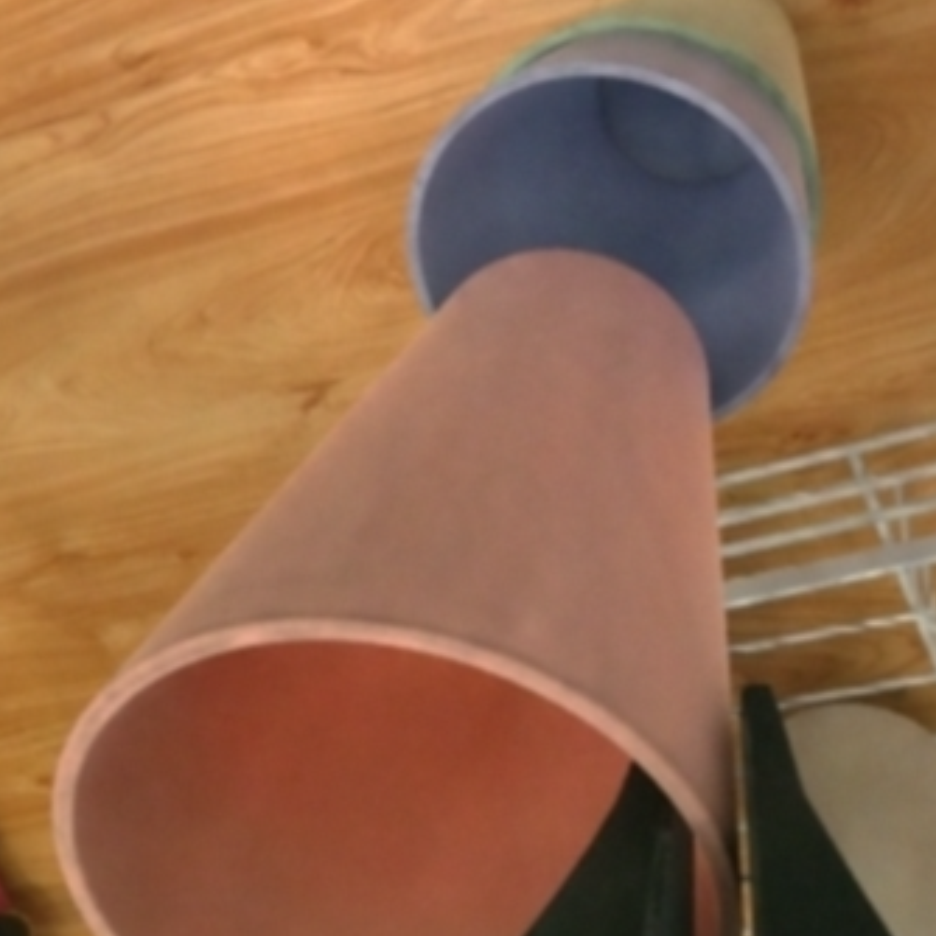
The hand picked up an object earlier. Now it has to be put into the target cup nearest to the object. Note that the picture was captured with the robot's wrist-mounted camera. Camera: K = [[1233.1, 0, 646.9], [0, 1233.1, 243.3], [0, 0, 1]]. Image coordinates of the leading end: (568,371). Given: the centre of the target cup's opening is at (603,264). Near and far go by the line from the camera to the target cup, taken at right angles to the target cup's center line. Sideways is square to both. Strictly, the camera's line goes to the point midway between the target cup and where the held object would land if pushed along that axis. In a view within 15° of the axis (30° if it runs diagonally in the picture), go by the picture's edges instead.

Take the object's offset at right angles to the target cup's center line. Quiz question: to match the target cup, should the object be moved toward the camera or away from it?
Toward it
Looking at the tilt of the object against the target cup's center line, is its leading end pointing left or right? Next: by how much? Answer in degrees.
Left, 4 degrees
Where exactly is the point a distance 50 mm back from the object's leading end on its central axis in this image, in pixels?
(522,511)
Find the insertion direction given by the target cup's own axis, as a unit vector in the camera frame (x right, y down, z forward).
[0.18, -0.39, 0.90]
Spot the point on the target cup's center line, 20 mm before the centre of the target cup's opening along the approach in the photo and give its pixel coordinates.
(582,306)
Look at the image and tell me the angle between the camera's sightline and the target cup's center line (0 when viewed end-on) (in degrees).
27 degrees
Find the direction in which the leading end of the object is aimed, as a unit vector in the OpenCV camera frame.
[0.11, -0.42, 0.90]
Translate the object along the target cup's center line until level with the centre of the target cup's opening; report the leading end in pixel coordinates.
(571,364)
